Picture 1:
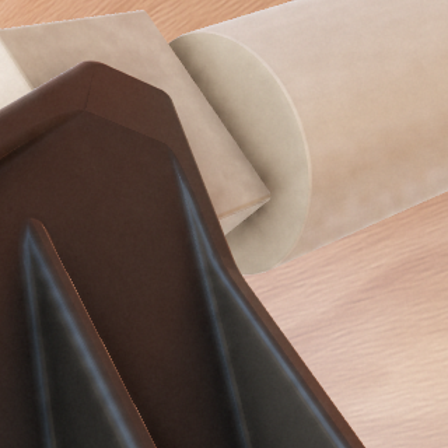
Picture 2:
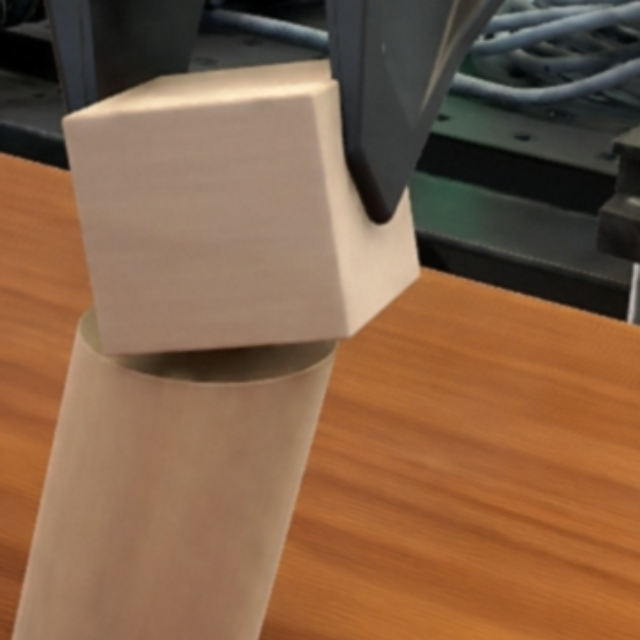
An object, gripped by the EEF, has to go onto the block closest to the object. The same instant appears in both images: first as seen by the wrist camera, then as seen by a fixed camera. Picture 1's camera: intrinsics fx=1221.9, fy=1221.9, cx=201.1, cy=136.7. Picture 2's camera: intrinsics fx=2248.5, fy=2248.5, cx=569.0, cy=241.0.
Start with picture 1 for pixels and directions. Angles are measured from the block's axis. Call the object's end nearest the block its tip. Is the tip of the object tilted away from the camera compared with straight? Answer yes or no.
yes
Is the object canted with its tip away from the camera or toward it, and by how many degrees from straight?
Tip away from the camera, 16.0°
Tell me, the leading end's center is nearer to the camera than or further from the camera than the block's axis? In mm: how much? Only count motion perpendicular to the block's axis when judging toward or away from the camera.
Further, 10.1 mm
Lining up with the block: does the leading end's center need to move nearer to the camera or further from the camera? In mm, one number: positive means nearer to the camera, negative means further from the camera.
10.1
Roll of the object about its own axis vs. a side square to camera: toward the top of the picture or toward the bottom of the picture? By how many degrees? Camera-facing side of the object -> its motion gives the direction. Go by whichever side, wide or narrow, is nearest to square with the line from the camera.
Up, 19.2°
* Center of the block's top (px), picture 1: [216, 155]
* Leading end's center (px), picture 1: [134, 167]
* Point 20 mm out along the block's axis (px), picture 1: [90, 196]
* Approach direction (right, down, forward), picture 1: [0.73, -0.23, 0.64]
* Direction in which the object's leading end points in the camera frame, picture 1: [0.53, -0.17, 0.83]
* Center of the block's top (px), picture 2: [209, 327]
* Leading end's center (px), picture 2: [268, 316]
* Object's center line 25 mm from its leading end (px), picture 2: [234, 110]
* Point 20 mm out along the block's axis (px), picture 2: [217, 174]
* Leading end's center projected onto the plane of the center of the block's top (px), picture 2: [265, 356]
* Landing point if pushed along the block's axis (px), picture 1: [164, 157]
